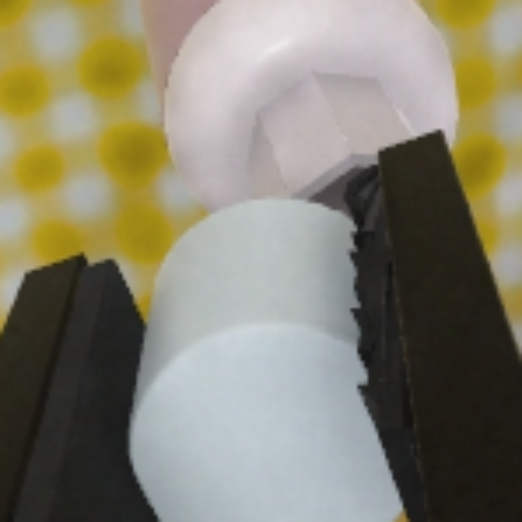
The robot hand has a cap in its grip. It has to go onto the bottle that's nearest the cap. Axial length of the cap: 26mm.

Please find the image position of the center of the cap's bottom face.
[277, 312]
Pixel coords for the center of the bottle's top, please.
[369, 236]
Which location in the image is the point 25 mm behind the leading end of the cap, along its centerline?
[276, 450]
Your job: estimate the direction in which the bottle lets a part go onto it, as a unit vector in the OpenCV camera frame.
[-0.13, -0.51, 0.85]
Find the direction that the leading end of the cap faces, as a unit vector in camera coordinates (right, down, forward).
[0.03, -0.47, 0.88]
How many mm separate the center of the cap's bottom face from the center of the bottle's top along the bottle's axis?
10 mm
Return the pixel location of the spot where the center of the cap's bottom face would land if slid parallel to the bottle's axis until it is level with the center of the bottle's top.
[262, 263]
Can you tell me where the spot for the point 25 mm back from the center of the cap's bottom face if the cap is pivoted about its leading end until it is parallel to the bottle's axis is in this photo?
[324, 462]
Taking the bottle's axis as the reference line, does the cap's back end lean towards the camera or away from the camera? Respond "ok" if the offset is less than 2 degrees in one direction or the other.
towards
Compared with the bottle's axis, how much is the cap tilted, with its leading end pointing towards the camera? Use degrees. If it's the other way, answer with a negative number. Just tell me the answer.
-6.6
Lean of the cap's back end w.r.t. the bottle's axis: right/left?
left
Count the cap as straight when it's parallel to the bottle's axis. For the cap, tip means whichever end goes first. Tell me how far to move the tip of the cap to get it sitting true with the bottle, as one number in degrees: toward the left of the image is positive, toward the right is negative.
7.9°
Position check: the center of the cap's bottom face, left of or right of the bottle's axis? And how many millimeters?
left, 12 mm
